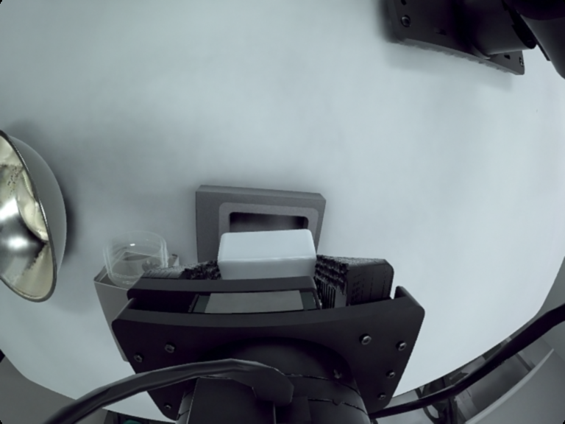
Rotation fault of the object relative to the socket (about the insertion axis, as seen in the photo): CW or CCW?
CCW

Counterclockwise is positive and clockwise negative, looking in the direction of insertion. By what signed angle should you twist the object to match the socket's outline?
-8°

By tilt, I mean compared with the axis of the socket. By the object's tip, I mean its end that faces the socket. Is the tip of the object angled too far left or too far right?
Too far right

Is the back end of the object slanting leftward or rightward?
It slants leftward.

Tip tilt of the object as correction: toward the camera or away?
As correction, the tip should be tilted 18° away from the camera.

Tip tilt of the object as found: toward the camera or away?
As found, the tip is tilted 18° toward the camera.

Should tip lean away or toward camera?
away
